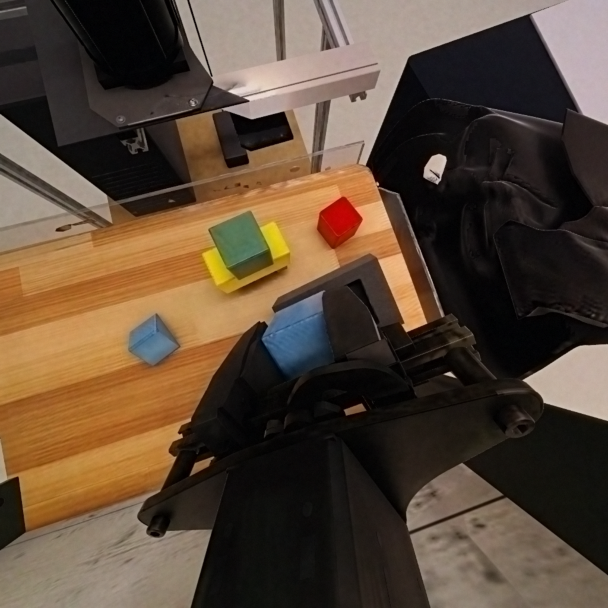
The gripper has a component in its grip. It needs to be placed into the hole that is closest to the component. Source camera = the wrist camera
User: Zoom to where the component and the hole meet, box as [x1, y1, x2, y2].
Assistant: [210, 160, 440, 390]
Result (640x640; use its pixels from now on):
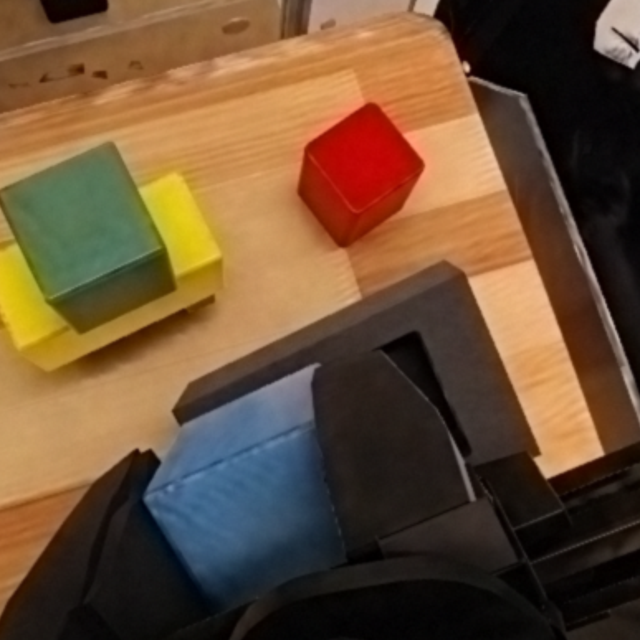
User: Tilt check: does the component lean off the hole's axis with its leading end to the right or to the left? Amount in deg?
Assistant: Right, 1°
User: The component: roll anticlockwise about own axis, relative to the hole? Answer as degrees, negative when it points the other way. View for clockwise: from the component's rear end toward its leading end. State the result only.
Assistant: -1
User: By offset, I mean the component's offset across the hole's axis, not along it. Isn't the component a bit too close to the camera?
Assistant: Yes
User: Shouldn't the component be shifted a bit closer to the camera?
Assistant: No
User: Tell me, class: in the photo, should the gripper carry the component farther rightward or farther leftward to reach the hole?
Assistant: It should carry it farther rightward.
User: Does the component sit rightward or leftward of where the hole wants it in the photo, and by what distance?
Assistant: Leftward, 20.6 mm
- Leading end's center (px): (283, 457)
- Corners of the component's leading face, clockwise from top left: (180, 423), (320, 359), (385, 491), (249, 545)
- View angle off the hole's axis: 21°
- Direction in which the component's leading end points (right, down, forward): [0.09, -0.33, 0.94]
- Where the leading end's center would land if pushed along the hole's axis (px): (290, 397)
